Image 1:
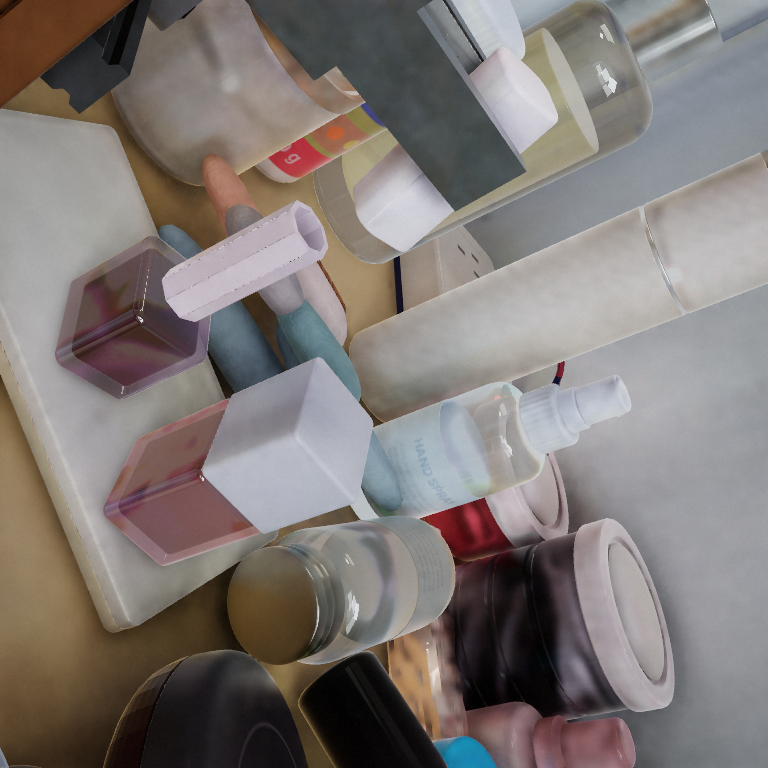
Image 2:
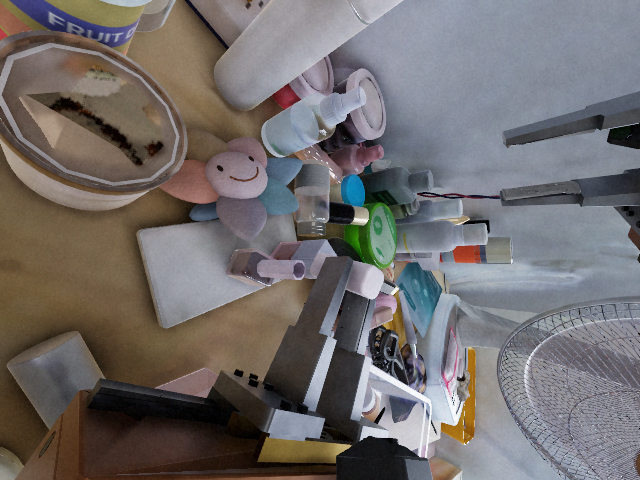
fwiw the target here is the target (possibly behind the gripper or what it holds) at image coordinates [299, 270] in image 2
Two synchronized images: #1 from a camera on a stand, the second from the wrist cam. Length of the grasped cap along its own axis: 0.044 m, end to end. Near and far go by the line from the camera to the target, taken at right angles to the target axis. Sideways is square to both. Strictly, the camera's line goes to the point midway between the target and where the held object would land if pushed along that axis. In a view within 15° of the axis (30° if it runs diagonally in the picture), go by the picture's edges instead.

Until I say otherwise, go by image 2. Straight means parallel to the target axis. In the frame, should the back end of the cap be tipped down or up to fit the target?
up

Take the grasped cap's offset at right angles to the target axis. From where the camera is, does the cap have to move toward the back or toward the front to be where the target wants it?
front

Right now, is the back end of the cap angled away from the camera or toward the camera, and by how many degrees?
Toward the camera, 10 degrees

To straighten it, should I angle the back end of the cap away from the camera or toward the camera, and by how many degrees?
Away from the camera, 10 degrees

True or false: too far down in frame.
False
